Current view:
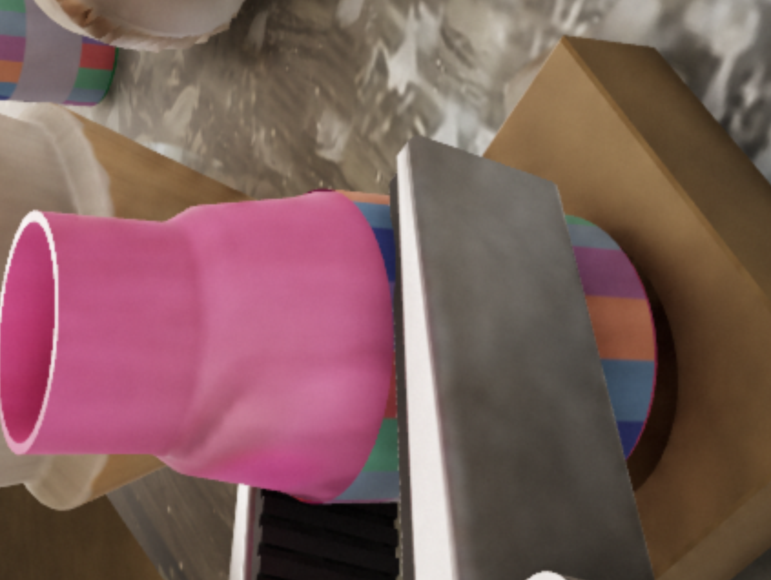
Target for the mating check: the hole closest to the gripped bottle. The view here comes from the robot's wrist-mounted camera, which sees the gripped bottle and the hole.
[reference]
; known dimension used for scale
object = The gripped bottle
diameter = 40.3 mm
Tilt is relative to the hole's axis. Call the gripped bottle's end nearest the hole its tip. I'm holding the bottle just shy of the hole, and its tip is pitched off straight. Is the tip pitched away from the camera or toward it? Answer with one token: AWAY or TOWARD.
TOWARD

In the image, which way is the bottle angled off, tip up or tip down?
Tip down

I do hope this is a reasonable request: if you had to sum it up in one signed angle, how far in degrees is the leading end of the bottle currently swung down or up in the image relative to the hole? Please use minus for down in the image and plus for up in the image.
-4°

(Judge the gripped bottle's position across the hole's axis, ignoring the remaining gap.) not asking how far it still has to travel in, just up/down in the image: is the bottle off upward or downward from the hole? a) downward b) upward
b

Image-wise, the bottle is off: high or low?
High

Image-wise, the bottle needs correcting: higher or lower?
Lower

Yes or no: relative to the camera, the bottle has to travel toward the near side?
No

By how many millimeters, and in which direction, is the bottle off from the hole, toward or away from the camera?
4 mm toward the camera

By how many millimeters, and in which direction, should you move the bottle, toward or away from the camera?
4 mm away from the camera
